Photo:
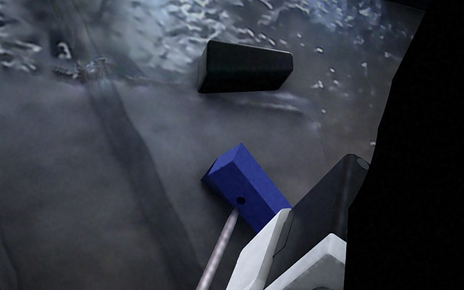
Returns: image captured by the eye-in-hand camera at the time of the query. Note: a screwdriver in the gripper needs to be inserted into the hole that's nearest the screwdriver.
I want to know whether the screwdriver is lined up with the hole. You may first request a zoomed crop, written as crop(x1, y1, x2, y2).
crop(200, 170, 300, 270)
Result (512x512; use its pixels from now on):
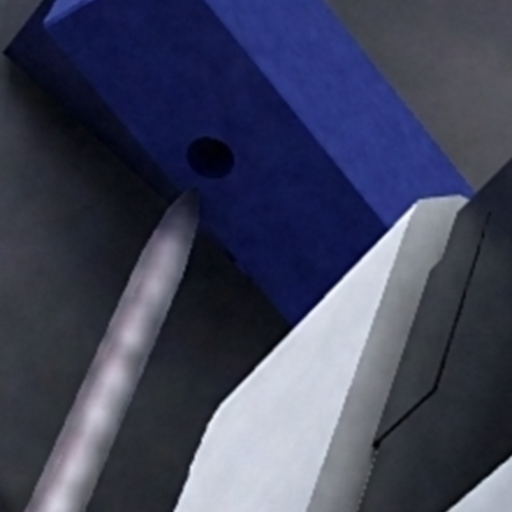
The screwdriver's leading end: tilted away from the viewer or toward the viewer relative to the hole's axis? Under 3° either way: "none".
none
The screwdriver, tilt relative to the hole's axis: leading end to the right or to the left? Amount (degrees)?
Right, 1°
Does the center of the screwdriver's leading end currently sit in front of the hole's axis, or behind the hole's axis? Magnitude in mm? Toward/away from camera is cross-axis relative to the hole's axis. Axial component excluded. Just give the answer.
In front, 1.6 mm
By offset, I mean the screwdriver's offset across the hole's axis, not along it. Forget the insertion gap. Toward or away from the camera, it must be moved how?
Away from the camera
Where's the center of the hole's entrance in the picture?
[210, 158]
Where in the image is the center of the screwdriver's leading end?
[193, 191]
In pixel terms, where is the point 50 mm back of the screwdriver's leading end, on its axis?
[86, 444]
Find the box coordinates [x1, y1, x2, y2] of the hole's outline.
[186, 137, 234, 178]
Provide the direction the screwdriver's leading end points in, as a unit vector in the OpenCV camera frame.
[0.25, -0.43, 0.87]
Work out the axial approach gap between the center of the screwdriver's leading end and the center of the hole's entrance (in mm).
10.1 mm
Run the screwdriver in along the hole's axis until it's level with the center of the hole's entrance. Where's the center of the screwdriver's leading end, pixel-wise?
[210, 148]
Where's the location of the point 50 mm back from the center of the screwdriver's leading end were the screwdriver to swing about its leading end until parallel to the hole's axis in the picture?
[88, 453]
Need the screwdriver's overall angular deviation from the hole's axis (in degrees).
1°
